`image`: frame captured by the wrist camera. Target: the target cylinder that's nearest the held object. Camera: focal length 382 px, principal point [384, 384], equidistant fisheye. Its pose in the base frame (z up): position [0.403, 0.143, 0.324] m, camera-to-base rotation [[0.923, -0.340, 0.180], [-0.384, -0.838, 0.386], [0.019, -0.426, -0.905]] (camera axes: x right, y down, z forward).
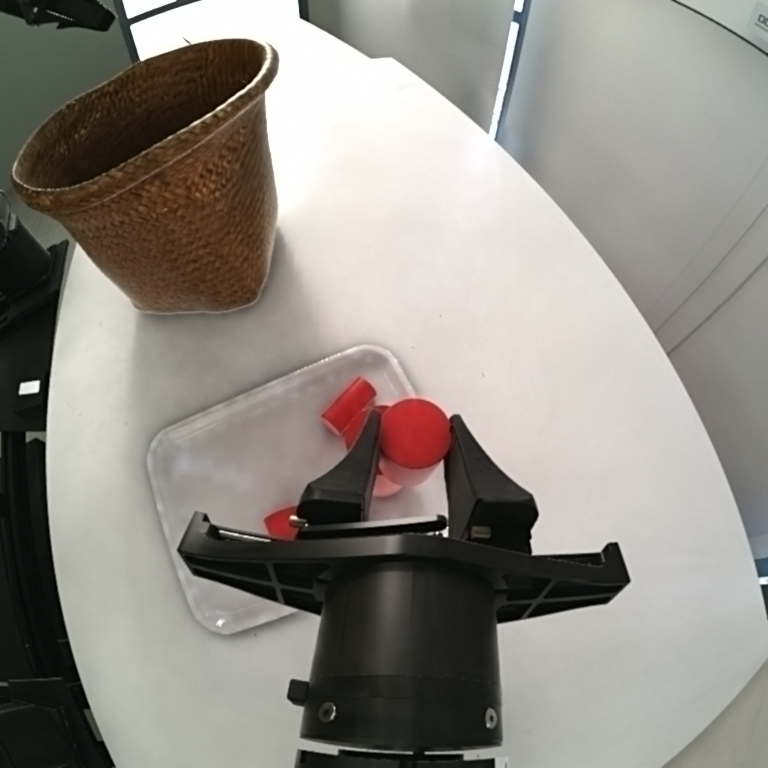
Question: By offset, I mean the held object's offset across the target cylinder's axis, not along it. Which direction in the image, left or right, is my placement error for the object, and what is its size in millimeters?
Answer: Right, 17 mm
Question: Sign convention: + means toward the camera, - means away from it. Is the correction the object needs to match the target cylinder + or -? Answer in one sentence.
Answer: The correction is -.
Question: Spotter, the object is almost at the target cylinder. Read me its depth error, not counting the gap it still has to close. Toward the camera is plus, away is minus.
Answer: +10 mm
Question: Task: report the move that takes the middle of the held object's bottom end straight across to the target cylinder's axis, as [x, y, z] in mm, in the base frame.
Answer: [-8.8, 17.6, 0.0]
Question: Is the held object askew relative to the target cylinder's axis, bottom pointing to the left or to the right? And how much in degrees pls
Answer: 0°
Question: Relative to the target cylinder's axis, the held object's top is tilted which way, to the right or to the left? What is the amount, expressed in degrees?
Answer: 0°
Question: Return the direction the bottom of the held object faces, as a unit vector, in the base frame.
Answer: [0.00, 0.00, -1.00]
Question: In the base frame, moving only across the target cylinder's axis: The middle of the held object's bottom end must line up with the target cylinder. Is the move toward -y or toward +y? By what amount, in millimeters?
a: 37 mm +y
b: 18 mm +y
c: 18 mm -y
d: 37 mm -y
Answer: b
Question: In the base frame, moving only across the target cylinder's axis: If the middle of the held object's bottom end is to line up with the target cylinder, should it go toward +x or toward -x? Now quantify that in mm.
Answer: 9 mm -x
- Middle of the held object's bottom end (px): [407, 457]
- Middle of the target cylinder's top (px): [382, 439]
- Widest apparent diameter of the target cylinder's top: 74 px
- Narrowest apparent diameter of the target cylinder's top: 70 px
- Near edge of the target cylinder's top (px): [375, 474]
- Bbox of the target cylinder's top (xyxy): [345, 404, 419, 475]
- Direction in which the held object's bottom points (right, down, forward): [-0.02, 0.42, 0.91]
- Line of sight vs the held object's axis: 15°
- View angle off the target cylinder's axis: 17°
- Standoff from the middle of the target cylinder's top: 4 mm
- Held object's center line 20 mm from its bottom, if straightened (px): [410, 448]
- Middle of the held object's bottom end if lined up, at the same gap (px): [382, 436]
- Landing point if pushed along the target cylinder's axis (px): [407, 459]
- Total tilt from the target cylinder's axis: 0°
